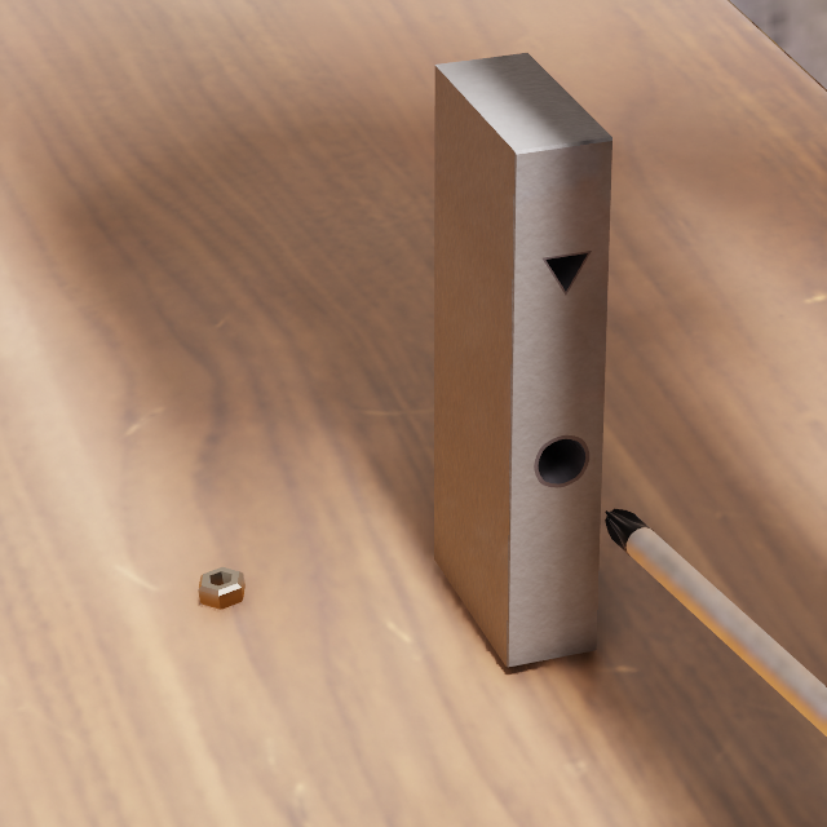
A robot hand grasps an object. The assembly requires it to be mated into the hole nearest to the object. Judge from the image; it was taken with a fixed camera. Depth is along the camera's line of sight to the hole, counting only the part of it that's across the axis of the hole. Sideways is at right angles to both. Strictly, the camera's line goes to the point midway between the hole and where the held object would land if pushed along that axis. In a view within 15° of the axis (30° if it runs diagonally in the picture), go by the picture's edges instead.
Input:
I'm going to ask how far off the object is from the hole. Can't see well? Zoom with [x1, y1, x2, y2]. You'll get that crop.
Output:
[470, 380, 670, 580]
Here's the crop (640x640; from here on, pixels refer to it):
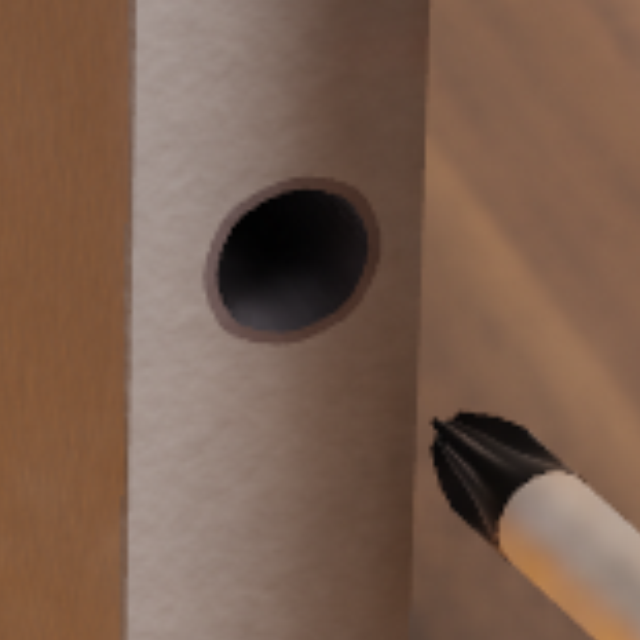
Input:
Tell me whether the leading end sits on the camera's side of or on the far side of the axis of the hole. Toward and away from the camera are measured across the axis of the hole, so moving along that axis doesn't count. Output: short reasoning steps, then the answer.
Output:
Leading end at (447, 431), hole at (292, 261)
Gap along the axis ≈ 9.8 mm
Pushed straight in, it lands at (383, 349)
Its miss has a component of 125.8 px away from the camera
Scale that way ≈ 14.01 px/mm
Offset = 125.8 / 14.01 = 9.0 mm
So: far side
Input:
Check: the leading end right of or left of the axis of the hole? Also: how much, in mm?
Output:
right, 1.0 mm
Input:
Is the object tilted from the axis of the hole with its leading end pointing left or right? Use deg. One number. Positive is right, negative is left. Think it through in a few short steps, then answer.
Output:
Leading end at (447, 431)
10 mm back along its center line: (535, 511)
If it were straight, that would be at (514, 517)
The difference has a component of 19.3 px right
At about 17.88 px/mm, that's 19.3 / 17.88 = 1.1 mm
Its tail end leans asin(1.1 / 10) = 6° that way, so its leading end points left
So: -6
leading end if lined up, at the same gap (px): (355, 342)
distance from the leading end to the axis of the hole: 9.0 mm
